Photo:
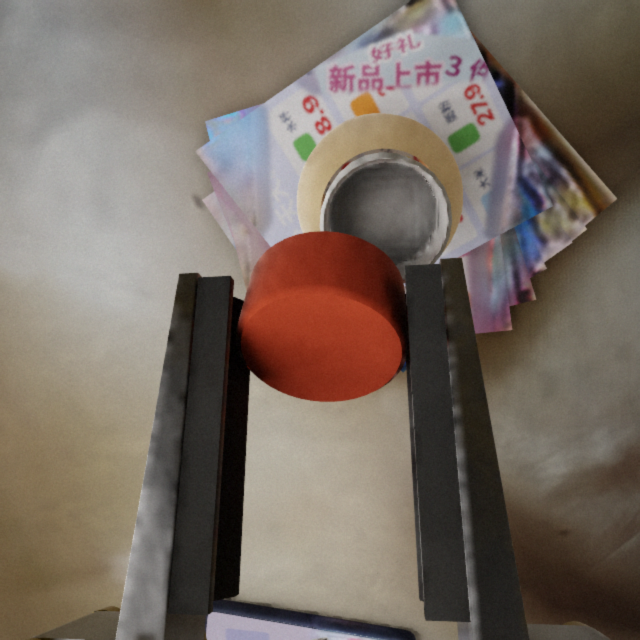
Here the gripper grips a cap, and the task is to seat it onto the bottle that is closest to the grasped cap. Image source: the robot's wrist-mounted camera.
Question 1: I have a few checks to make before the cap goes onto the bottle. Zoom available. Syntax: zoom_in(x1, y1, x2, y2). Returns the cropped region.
zoom_in(100, 10, 480, 390)
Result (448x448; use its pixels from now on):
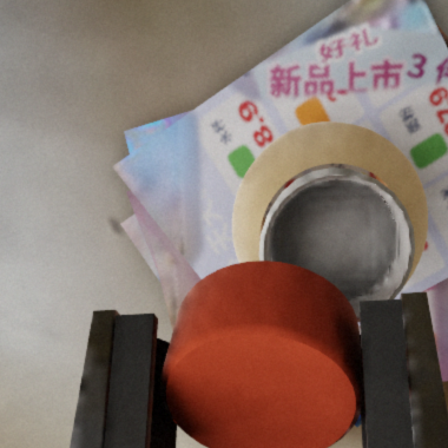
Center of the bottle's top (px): (336, 252)
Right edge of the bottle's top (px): (415, 252)
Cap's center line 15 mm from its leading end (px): (262, 386)
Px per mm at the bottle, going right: 4.3
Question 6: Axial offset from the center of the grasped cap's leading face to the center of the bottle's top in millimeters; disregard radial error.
Can't tell exactly from nearly end-on: probably 8 to 23 mm. A look from the side would settle it.
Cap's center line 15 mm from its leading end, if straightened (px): (262, 360)
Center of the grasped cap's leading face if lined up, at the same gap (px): (340, 263)
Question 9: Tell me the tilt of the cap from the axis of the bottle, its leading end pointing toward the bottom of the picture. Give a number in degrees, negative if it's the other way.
-24.1
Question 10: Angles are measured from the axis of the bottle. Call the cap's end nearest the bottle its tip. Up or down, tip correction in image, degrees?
Down 24.1°
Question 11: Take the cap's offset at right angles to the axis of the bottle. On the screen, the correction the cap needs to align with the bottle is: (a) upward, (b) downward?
(a) upward
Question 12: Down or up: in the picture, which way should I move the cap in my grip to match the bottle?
up
